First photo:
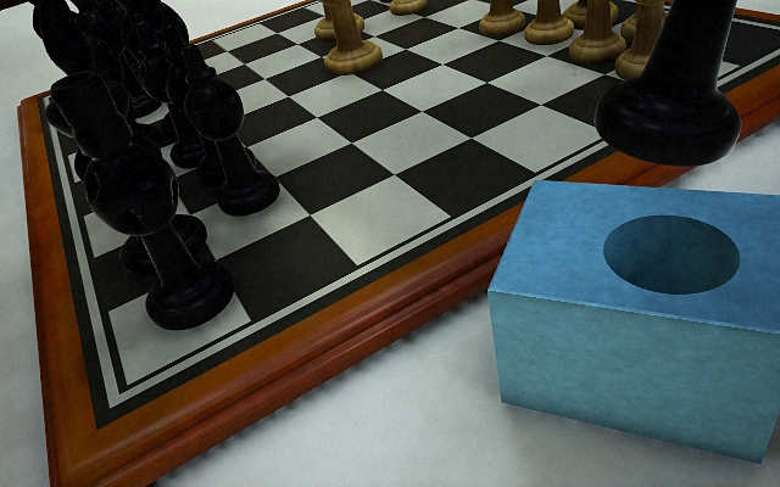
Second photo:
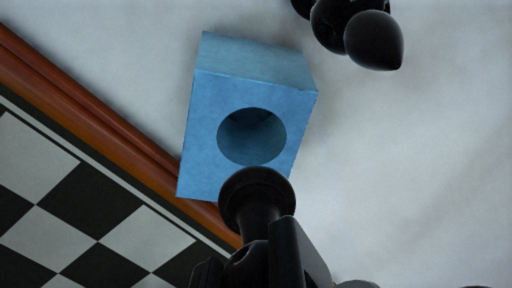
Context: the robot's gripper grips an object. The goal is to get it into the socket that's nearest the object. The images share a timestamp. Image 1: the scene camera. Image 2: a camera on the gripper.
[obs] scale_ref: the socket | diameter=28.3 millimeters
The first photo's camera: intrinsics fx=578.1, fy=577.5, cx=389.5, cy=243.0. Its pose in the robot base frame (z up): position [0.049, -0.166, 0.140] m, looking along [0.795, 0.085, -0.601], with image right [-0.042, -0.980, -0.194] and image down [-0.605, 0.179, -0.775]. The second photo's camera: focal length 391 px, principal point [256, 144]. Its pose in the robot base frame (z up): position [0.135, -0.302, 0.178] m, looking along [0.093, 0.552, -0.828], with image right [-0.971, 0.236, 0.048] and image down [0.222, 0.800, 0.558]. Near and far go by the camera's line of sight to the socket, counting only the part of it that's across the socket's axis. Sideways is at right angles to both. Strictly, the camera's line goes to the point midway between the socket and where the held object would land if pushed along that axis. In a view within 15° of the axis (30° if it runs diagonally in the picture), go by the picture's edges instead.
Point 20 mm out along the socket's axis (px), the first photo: [678, 178]
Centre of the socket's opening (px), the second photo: [251, 138]
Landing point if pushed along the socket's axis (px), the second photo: [252, 147]
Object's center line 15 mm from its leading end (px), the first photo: [684, 60]
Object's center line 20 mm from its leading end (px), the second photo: [259, 233]
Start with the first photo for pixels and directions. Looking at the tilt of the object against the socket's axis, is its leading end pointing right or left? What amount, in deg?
Left, 11.0 degrees
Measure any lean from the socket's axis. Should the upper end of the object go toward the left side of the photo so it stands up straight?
Yes
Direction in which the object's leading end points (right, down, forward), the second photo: [-0.04, -0.38, 0.92]
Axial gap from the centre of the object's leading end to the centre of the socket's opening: 31.0 mm
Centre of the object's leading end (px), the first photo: [660, 133]
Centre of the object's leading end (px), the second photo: [256, 198]
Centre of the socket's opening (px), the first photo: [668, 251]
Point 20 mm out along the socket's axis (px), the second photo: [253, 168]
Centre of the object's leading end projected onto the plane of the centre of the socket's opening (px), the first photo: [648, 253]
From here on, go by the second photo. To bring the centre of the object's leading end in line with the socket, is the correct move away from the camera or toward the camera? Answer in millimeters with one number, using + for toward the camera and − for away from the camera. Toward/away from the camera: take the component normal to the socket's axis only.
4.4
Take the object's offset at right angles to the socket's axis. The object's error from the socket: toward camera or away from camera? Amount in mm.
Away from camera, 4.4 mm.
